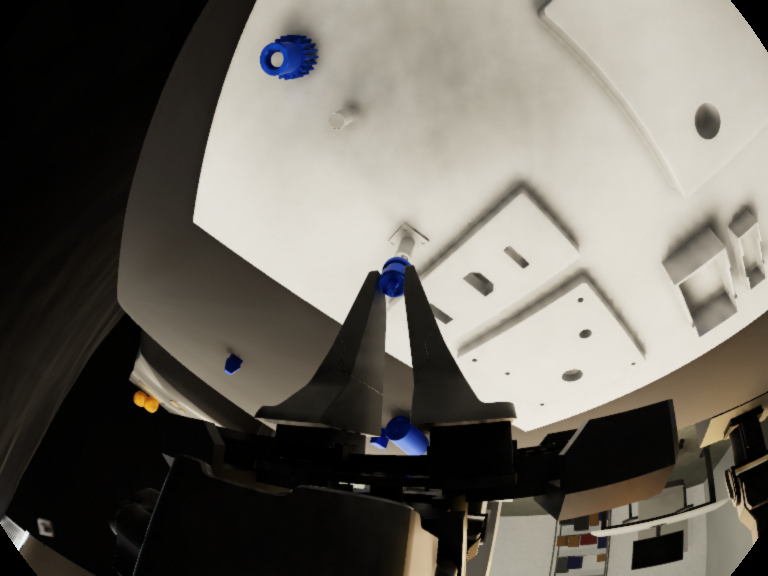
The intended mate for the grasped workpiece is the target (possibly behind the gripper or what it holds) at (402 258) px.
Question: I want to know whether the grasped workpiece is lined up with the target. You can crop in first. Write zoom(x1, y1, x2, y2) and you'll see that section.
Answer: zoom(320, 210, 450, 340)
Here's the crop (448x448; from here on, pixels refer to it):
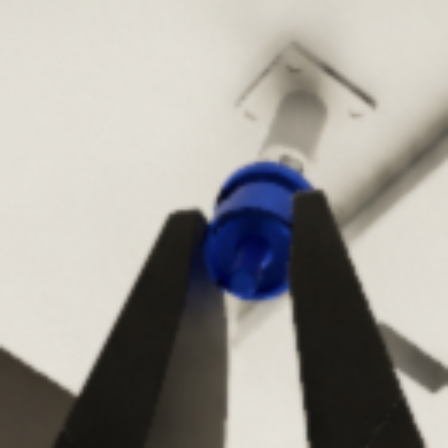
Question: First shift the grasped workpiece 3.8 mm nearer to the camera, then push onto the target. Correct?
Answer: Not yet. That move goes the wrong way. Swing the grasped workpiece's back end 16.0° further from the camera, pivoting on its leading end. Move the grasped workpiece 3.8 mm further from the camera. Then slide it straight on.
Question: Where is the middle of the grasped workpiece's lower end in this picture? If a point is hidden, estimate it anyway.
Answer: (268, 208)
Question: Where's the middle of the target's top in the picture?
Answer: (282, 167)
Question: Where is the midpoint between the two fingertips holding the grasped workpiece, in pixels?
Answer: (248, 221)
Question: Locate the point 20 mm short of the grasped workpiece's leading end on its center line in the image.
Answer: (245, 274)
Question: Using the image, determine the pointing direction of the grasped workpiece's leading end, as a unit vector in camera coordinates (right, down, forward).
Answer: [0.18, -0.46, 0.87]
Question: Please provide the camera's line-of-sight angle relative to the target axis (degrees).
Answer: 39.1°
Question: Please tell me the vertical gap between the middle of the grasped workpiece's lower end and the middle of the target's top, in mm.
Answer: 14.4 mm
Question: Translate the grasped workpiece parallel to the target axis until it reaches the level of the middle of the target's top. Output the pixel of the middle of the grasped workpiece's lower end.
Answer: (290, 149)
